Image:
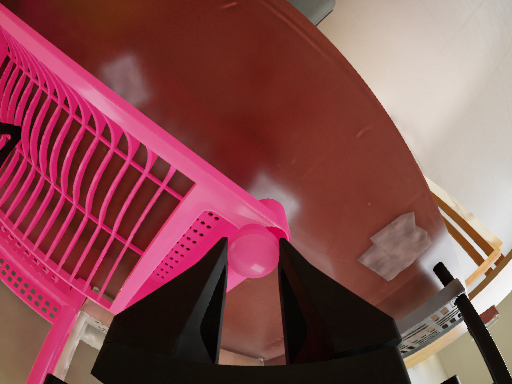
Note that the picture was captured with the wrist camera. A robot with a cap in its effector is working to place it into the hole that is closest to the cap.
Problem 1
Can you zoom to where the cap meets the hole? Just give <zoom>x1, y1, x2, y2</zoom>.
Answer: <zoom>210, 170, 320, 280</zoom>
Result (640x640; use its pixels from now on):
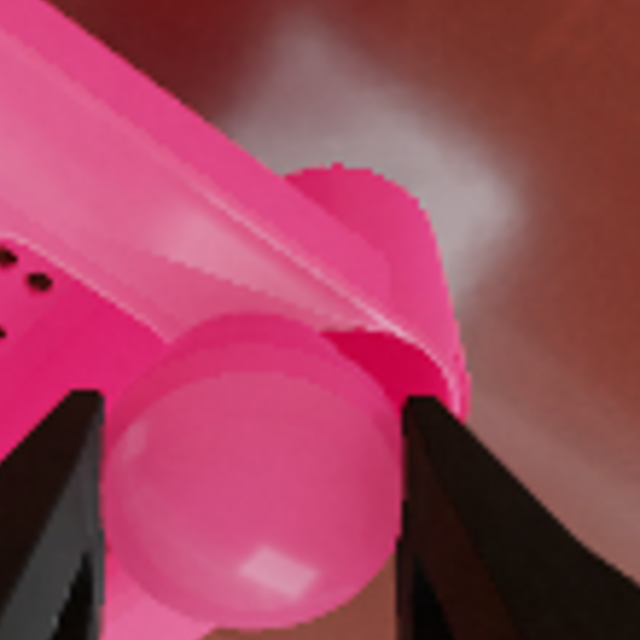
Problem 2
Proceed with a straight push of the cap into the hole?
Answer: Not yet. Swing the cap's tail end 14.0 deg further from the camera, pivoting on its leading end. Shift the cap 10.2 mm to the right and 7.3 mm further from the camera. Then slide it straight in.
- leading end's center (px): (250, 409)
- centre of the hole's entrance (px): (346, 413)
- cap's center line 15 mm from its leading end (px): (251, 481)
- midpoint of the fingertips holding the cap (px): (252, 445)
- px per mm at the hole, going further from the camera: 6.8
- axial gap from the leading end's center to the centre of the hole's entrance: 7.0 mm
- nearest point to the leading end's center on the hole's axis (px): (350, 456)
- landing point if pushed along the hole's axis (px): (250, 367)
